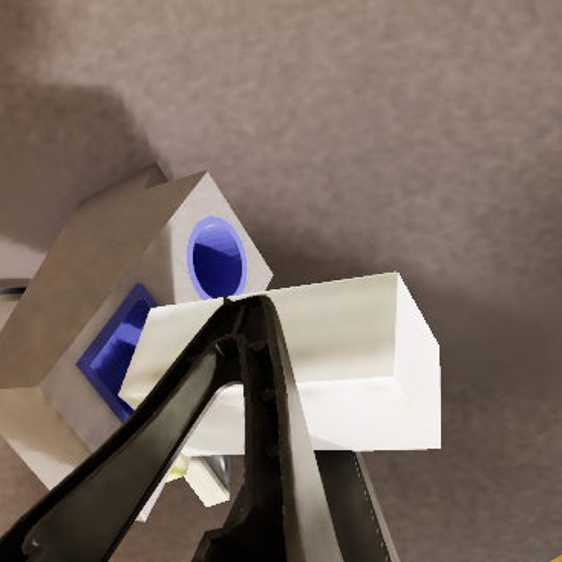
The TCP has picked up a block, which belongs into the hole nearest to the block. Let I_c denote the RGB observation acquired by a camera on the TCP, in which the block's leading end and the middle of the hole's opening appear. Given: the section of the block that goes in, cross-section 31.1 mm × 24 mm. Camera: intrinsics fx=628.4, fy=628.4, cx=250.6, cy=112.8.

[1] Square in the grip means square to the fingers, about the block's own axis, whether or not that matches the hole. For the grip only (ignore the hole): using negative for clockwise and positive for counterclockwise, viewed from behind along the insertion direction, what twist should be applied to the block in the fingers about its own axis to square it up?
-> -6°
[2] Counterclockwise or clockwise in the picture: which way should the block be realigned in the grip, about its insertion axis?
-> clockwise
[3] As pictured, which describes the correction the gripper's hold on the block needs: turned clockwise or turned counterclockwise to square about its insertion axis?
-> It needs to be turned clockwise.
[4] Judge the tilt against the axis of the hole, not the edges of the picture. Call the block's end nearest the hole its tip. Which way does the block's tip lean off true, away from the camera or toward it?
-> Toward
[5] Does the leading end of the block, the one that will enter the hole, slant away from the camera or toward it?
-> toward
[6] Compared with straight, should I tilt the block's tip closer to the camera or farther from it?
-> Farther from the camera.
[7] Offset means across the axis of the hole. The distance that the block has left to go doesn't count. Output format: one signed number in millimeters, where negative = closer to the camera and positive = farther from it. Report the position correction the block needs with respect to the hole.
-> 5
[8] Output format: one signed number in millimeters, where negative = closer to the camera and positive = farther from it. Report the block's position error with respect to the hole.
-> -5
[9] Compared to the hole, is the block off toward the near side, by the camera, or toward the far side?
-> Toward the near side, 5 mm.
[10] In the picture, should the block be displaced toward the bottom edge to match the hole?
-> No
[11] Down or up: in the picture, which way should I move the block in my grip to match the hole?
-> up
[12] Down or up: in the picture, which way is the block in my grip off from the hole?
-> down
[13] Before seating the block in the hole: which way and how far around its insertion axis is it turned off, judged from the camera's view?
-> counterclockwise 13°
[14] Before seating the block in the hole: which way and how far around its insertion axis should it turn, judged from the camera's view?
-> clockwise 13°
